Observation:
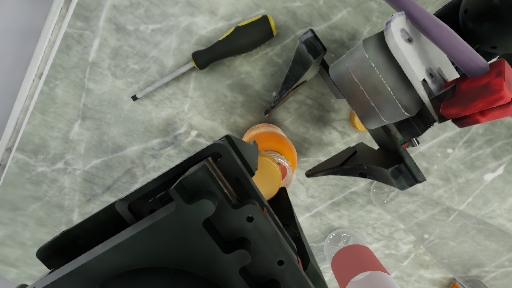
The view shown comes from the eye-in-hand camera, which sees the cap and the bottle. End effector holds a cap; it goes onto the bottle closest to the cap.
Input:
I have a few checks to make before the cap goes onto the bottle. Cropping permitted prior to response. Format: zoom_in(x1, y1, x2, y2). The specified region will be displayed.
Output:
zoom_in(200, 90, 330, 220)
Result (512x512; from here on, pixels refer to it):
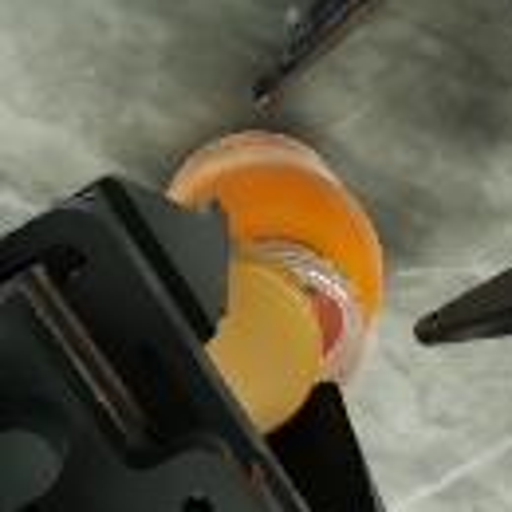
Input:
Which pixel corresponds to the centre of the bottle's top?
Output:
(283, 350)
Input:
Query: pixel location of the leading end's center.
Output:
(217, 330)
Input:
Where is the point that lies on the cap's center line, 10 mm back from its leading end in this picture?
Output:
(220, 348)
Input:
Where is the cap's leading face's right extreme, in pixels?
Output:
(313, 316)
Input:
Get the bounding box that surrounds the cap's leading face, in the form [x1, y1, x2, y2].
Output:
[120, 236, 313, 420]
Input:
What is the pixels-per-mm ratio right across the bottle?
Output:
4.6
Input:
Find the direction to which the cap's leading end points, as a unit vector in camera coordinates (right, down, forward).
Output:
[-0.05, -0.20, 0.98]
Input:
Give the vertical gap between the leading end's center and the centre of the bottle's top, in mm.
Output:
5 mm
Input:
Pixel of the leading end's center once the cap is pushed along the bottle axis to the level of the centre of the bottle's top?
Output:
(217, 322)
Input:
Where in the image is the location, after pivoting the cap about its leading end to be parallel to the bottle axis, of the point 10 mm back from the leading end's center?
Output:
(218, 350)
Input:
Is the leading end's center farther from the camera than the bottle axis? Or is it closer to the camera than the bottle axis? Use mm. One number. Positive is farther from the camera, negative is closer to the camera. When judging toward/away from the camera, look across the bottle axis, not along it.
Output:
-8
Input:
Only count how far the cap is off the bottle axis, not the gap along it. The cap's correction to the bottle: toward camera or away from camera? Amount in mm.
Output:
Away from camera, 8 mm.
